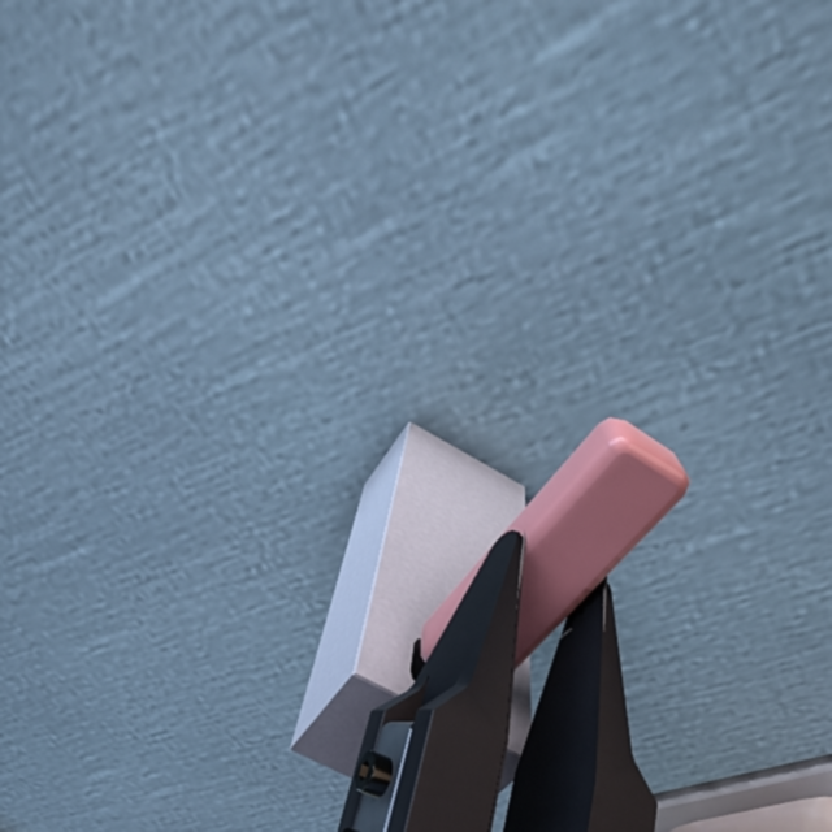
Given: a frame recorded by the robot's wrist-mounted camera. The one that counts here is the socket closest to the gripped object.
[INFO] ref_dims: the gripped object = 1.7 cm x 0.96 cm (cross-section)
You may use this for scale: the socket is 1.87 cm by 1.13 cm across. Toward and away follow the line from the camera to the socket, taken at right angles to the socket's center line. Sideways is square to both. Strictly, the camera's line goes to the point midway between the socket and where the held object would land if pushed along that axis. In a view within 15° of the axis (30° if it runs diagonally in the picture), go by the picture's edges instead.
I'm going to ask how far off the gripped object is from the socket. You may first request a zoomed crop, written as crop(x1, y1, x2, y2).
crop(300, 420, 670, 790)
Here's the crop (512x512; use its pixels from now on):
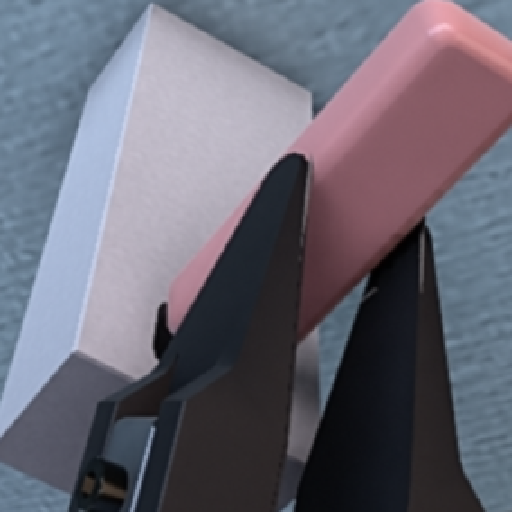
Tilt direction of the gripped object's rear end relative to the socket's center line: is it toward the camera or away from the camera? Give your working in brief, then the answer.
If it were straight, the gripped object would be seen about 49° from end-on
It's seen about 57° from end-on
Its rear end leans 57 - 49 = 8° away from the camera, so its leading end points toward the camera
So: away
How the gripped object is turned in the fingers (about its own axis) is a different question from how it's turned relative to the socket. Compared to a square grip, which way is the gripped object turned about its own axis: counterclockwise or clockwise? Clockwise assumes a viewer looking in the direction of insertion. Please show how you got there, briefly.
Across its leading end, its midline runs from [161, 315] to [254, 364]
Square in the fingers, that would run from [161, 318] to [254, 361]
So it's rolled about 5° clockwise
So: clockwise
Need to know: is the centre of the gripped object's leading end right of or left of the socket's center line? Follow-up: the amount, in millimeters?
1.9 mm left
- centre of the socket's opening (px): [213, 356]
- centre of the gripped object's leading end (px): [208, 340]
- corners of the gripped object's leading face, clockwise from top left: [162, 292], [252, 340], [256, 389], [161, 339]
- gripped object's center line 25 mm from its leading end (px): [321, 218]
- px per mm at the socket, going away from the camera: 4.9
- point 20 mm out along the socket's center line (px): [296, 269]
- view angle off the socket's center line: 49°
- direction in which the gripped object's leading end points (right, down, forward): [-0.56, 0.74, 0.36]
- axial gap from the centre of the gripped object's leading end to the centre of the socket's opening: 1.6 mm
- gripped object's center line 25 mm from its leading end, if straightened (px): [313, 228]
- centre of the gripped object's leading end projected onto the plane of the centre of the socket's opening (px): [202, 346]
